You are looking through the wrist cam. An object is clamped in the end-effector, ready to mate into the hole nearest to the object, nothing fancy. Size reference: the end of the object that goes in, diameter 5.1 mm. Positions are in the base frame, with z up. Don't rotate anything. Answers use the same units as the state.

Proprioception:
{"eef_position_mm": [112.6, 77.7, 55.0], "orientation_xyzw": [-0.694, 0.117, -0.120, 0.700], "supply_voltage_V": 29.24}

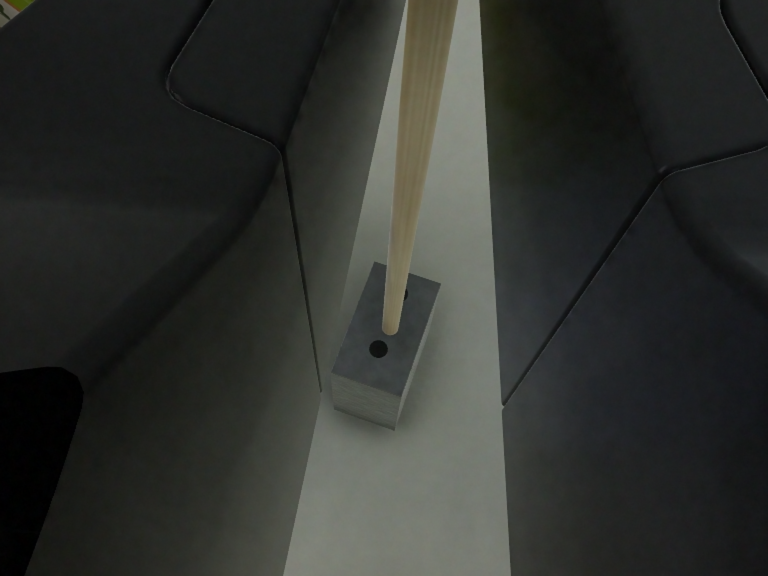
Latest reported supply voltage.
29.24 V
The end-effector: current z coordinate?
55.0
